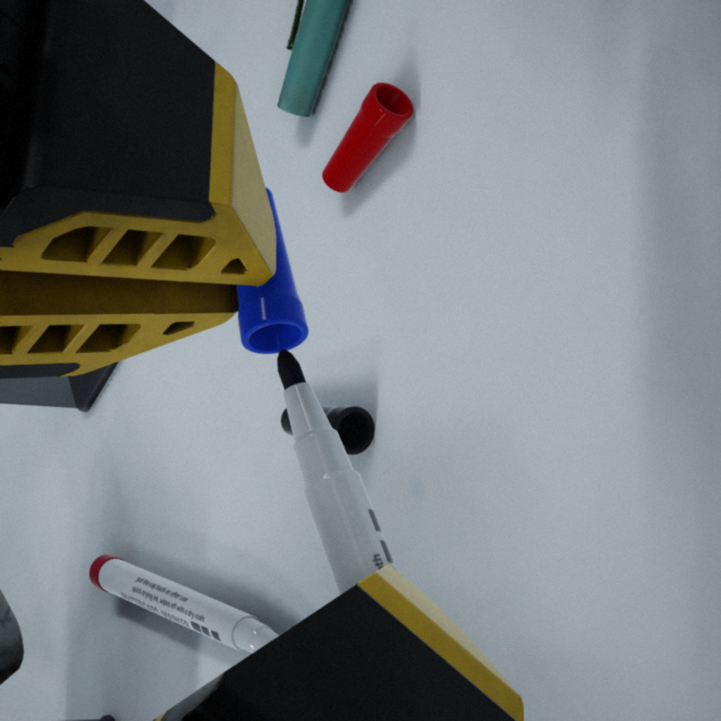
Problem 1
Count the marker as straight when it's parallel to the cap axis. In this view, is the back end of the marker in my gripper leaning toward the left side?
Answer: No
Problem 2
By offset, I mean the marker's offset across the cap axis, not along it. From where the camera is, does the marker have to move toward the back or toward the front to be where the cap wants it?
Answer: back
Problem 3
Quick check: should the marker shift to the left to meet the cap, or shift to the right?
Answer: It should shift to the left.
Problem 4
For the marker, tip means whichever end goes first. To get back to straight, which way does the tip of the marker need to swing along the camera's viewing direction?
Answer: Away from the camera
